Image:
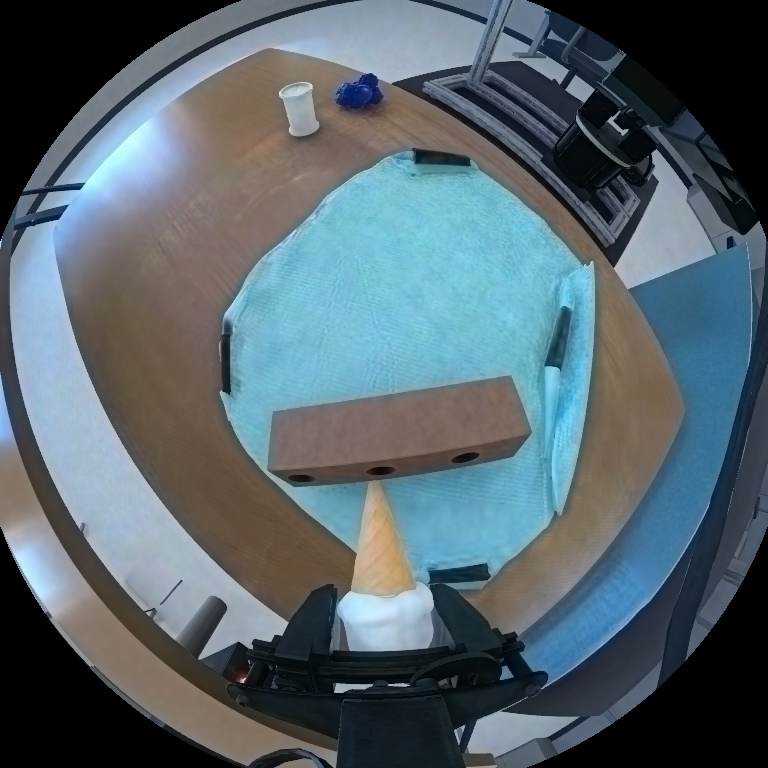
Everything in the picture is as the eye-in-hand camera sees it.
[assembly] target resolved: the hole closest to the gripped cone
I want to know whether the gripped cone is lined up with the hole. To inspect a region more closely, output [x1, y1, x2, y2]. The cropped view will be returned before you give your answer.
[310, 440, 440, 570]
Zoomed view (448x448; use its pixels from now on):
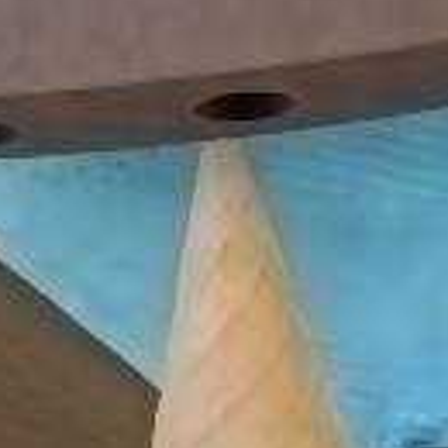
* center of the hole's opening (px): [245, 107]
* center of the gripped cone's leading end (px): [220, 139]
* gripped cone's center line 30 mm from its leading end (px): [239, 351]
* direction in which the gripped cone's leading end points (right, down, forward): [-0.09, -0.84, 0.54]
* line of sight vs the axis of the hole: 73.0°
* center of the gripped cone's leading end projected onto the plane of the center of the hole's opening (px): [218, 112]

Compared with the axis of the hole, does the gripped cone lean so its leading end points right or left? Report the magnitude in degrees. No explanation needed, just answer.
right, 0.1°
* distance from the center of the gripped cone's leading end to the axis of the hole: 4.2 mm
